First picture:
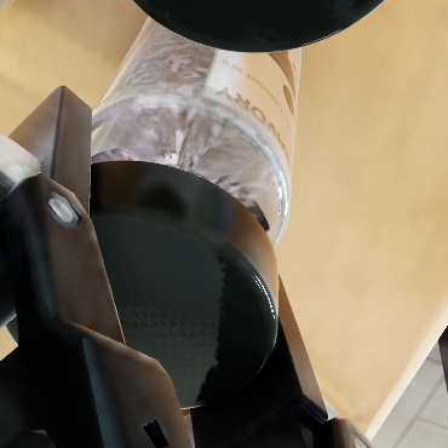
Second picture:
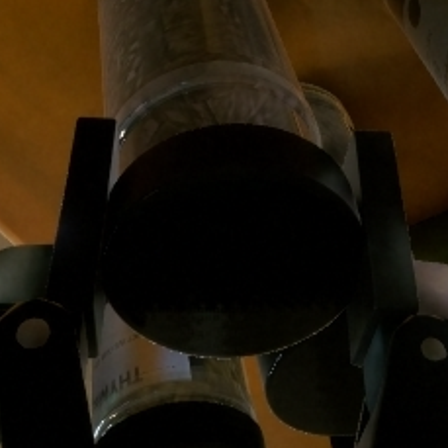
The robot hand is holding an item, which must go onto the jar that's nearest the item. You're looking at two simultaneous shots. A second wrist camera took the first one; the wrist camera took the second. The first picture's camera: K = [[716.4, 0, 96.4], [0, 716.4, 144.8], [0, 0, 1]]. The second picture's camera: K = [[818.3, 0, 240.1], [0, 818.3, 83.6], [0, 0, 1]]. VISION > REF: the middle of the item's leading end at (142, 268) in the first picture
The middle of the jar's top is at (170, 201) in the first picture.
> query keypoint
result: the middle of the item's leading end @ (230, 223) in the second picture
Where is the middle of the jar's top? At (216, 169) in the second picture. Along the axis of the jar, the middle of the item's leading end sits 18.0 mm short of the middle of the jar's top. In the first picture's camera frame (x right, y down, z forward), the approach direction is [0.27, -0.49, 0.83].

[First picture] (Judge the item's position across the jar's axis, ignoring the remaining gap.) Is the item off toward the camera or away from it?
away
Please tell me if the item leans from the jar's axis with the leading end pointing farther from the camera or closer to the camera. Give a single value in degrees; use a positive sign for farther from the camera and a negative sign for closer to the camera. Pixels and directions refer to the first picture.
-3
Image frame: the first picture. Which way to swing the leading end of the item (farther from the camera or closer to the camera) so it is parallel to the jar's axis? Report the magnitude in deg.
3° farther
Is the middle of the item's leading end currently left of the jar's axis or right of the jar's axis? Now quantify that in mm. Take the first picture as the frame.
1.0 mm left
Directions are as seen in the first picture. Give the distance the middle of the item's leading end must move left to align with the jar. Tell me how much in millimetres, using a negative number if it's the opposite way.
-1.0
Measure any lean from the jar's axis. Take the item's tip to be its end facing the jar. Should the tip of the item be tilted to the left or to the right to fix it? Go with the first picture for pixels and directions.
The tip should be tilted to the right.
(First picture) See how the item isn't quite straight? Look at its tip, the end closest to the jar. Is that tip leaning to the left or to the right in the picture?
Left
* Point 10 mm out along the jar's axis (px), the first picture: (160, 232)
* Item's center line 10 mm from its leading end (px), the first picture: (132, 311)
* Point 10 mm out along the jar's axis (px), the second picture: (224, 203)
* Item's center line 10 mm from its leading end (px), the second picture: (234, 264)
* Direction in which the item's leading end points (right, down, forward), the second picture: [-0.08, -0.55, 0.83]
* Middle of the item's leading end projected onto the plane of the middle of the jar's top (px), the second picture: (216, 160)
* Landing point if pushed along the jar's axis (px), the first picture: (162, 208)
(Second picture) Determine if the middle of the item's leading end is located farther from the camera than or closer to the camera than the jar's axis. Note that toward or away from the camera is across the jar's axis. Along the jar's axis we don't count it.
Closer
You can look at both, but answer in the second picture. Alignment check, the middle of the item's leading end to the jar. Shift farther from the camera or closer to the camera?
Farther
